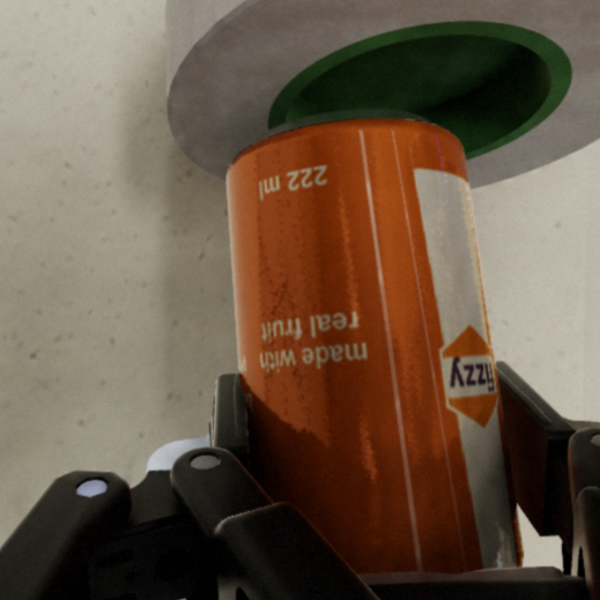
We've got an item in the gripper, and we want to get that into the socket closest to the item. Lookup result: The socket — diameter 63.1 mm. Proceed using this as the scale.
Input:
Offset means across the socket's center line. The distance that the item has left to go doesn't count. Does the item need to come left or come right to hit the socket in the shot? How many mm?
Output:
Right, 18.6 mm
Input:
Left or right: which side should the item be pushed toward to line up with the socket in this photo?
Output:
right
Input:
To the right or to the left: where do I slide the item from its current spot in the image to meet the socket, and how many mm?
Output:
To the right, 18.6 mm
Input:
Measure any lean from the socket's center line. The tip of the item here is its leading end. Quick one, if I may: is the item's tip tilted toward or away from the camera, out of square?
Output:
Toward
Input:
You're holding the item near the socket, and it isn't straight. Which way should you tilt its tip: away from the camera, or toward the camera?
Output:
away
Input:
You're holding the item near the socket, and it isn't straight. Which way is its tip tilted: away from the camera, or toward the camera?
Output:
toward
